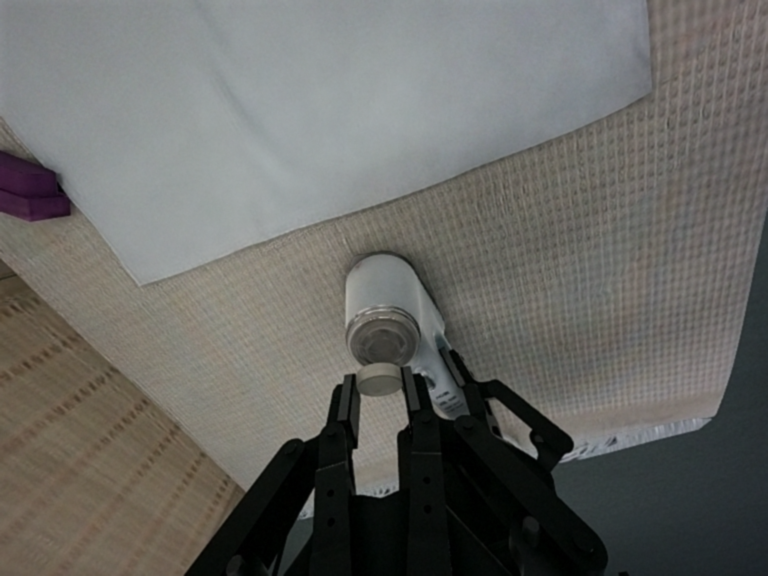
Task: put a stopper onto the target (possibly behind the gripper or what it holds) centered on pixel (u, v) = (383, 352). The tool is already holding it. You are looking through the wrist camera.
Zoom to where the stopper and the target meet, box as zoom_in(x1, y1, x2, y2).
zoom_in(320, 310, 430, 420)
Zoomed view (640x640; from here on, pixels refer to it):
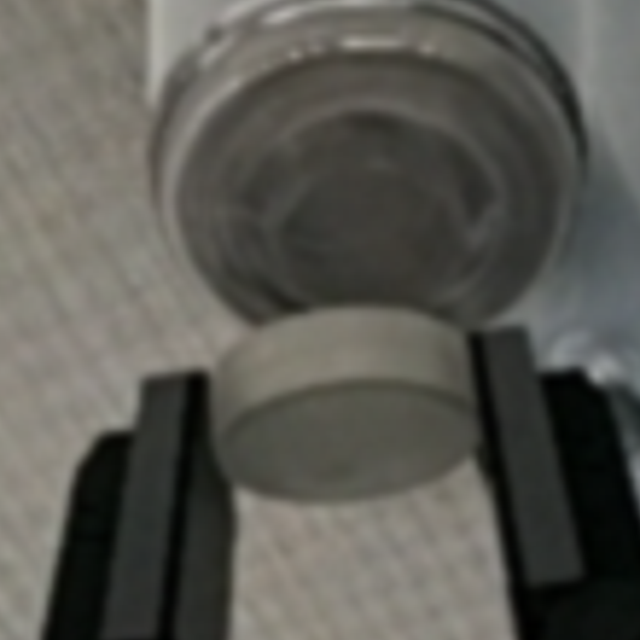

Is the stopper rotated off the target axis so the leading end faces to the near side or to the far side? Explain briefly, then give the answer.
If it were straight, the stopper would be seen about 43° from end-on
It's seen about 63° from end-on
Its rear end leans 63 - 43 = 20° to the far side, so its leading end points to the near side
=> near side

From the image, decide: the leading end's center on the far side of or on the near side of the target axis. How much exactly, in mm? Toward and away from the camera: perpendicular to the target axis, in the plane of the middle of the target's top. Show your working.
Leading end at (343, 376), target at (367, 244)
Gap along the axis ≈ 12.6 mm
Pushed straight on, it lands at (345, 301)
Its miss has a component of 57.0 px to the far side
Scale that way ≈ 6.63 px/mm
Offset = 57.0 / 6.63 = 8.6 mm
=> far side, 8.6 mm

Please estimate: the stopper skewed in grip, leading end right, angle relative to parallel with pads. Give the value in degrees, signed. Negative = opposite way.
0

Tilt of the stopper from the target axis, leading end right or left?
left
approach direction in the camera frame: [0.00, -0.42, 0.91]
